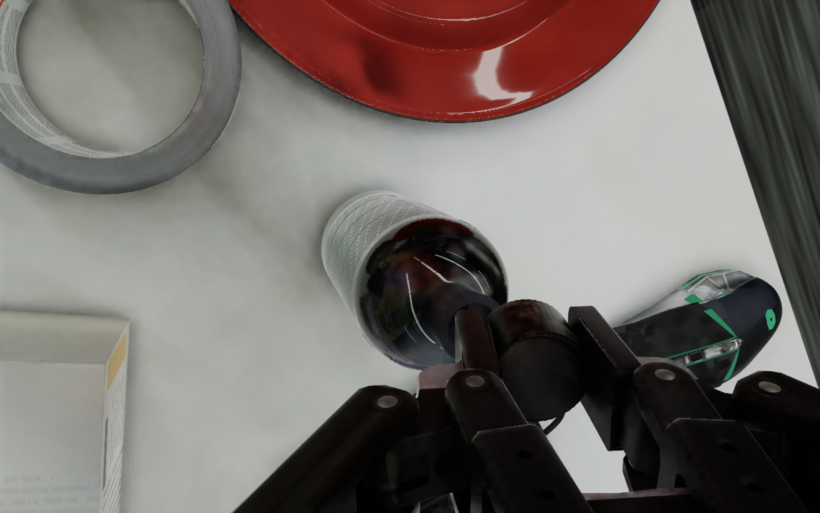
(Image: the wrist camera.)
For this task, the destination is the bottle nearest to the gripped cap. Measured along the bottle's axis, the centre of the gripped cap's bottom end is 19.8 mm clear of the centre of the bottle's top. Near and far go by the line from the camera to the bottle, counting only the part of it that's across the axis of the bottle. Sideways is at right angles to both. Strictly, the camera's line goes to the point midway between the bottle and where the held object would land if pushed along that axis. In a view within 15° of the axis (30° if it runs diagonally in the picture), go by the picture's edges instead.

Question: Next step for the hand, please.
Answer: Swing the gripped cap's tail end 15 degrees up in the image and 6 degrees away from the camera, pivoting on its leading end. Move the gripped cap 6.2 mm down in the image and 3.8 mm toward the camera. Then slide it straight on.
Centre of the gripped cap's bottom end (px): (522, 341)
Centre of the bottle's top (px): (472, 328)
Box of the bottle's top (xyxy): [439, 293, 505, 361]
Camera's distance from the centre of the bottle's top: 18.7 cm
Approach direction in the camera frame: [-0.28, -0.22, 0.93]
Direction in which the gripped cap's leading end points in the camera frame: [-0.03, -0.35, 0.94]
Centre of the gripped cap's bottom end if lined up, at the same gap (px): (499, 351)
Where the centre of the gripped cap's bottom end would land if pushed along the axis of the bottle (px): (493, 319)
